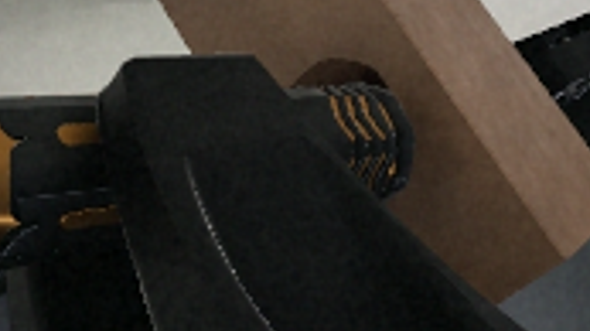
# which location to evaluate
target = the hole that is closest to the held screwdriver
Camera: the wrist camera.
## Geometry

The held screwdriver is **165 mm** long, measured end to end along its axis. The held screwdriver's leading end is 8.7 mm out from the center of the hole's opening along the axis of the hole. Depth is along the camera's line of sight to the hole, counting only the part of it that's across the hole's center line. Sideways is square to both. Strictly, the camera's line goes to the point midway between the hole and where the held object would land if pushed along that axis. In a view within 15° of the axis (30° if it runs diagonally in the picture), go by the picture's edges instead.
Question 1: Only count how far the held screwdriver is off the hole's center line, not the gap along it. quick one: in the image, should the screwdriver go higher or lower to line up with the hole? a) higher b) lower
a

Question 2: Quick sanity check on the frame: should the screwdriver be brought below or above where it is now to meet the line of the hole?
Above

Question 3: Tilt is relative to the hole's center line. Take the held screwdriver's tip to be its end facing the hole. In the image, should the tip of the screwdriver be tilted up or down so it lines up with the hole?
up

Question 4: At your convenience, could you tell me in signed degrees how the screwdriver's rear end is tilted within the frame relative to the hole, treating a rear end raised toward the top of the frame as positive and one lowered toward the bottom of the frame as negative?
+9°

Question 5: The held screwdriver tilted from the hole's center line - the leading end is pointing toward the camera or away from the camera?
toward

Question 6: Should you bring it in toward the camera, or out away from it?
Out away from it

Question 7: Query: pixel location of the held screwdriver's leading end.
(369, 144)

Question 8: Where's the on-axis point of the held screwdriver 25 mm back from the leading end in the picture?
(252, 156)

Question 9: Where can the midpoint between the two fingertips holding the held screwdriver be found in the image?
(137, 138)

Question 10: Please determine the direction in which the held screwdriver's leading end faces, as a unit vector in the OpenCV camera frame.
[0.66, 0.07, 0.75]

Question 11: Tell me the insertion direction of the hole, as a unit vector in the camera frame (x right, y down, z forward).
[0.48, -0.02, 0.88]

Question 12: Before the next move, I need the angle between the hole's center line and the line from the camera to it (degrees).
31

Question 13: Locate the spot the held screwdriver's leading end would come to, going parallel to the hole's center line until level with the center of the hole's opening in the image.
(394, 135)
